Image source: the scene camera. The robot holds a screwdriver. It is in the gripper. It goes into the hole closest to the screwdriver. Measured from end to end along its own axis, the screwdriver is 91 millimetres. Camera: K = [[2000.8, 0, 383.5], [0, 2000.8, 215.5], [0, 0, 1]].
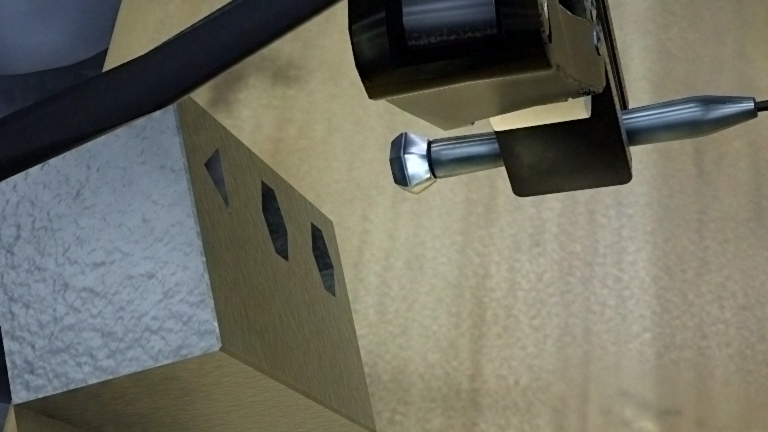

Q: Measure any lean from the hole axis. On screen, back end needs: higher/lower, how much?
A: Higher, 6°
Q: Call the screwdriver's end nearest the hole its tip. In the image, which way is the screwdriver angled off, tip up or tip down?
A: Tip up
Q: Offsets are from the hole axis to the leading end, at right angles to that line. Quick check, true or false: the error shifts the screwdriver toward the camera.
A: True
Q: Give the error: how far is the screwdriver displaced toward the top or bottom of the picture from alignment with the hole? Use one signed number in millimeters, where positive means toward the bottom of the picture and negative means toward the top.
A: -4.0 mm
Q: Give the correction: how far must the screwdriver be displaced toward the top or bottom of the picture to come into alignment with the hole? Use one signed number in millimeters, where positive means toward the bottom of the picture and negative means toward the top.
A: +4.0 mm
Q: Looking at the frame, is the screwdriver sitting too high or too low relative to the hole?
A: Too high
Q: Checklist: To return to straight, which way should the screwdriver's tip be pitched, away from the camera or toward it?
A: The tip should be pitched 5° toward the camera.
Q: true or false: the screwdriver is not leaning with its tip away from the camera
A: false
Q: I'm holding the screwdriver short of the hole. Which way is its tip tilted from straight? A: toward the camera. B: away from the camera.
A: B
